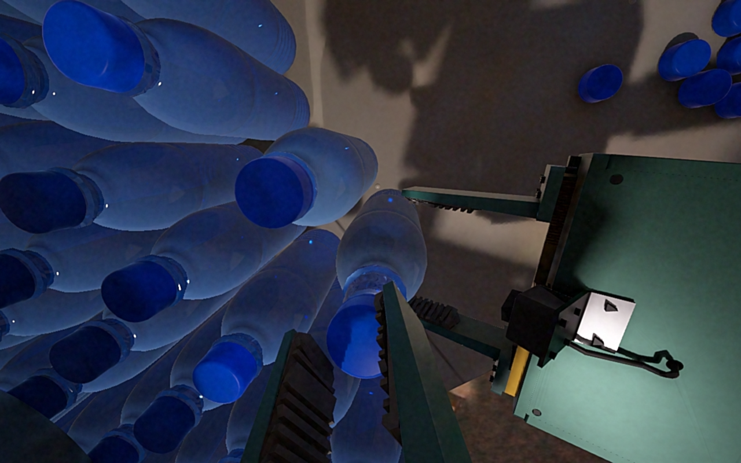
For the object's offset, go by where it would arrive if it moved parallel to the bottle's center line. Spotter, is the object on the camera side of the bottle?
No

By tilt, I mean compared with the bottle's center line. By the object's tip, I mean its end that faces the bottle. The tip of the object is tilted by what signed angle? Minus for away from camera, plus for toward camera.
-10°

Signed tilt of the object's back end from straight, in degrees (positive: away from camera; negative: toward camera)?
-10°

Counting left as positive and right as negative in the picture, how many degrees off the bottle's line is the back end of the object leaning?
6°
